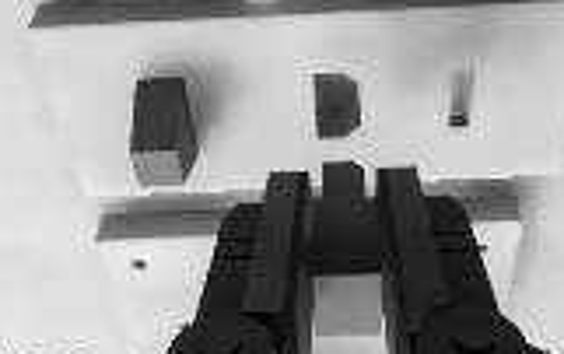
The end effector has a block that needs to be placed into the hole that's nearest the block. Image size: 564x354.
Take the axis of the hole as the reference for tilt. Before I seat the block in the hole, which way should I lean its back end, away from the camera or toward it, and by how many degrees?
Toward the camera, by 6 degrees.

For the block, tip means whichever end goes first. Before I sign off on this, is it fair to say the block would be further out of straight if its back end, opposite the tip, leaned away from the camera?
Yes

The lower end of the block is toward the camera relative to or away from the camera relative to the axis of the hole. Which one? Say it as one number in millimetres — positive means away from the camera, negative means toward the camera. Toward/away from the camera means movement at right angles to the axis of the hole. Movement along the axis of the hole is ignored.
4

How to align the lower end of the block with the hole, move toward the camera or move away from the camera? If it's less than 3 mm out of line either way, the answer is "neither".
Toward
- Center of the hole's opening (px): (338, 106)
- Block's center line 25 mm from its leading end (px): (347, 301)
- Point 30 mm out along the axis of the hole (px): (345, 209)
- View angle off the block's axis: 52°
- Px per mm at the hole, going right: 4.5
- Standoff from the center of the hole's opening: 21 mm
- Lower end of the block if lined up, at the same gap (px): (342, 174)
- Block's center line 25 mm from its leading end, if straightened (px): (350, 293)
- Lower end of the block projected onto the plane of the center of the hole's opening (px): (339, 119)
